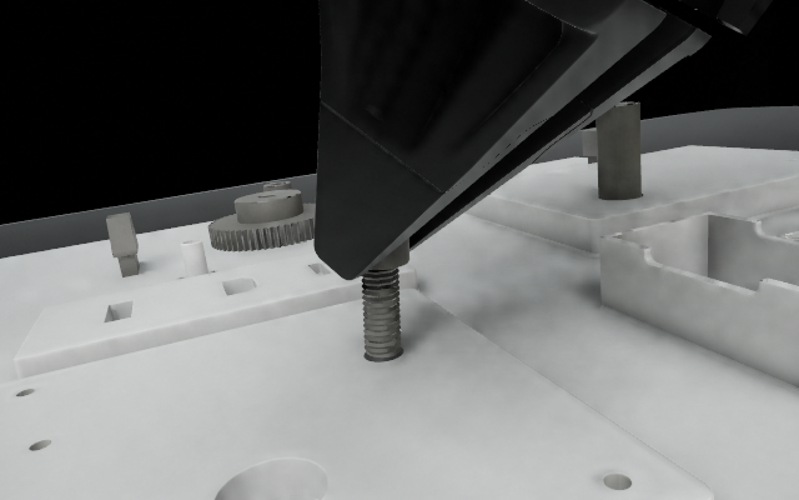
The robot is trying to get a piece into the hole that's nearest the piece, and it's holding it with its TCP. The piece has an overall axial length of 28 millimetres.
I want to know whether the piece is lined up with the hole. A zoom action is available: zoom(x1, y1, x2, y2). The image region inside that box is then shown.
zoom(330, 240, 480, 390)
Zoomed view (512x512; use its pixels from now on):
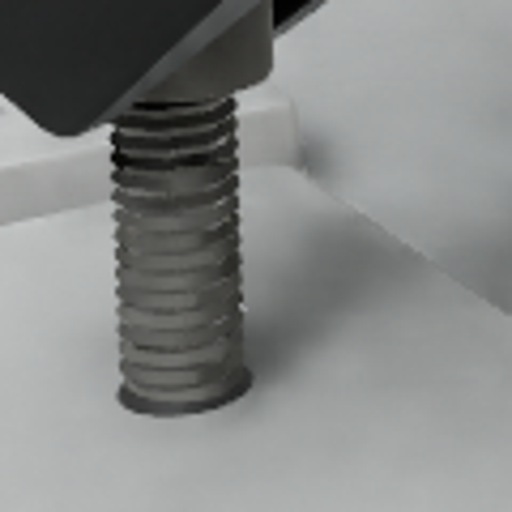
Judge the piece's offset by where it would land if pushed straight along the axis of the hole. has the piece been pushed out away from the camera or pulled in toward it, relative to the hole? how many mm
pulled in toward the camera, 2.0 mm
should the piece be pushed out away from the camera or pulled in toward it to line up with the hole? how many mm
pushed out away from the camera, 2.0 mm
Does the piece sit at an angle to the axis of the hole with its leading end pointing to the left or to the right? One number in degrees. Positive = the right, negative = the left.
-5.2
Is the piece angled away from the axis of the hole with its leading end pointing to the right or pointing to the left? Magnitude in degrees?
5.2° left
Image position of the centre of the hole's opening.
(185, 384)
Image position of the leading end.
(182, 376)
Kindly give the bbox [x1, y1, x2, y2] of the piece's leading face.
[119, 351, 244, 402]
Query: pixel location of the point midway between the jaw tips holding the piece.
(94, 73)
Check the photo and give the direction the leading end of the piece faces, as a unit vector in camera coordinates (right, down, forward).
[0.03, 0.97, 0.25]
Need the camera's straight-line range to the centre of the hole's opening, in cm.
14.0 cm
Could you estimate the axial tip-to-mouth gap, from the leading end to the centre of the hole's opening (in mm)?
1.5
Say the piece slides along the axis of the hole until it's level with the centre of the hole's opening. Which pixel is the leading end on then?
(184, 397)
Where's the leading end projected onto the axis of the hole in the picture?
(182, 363)
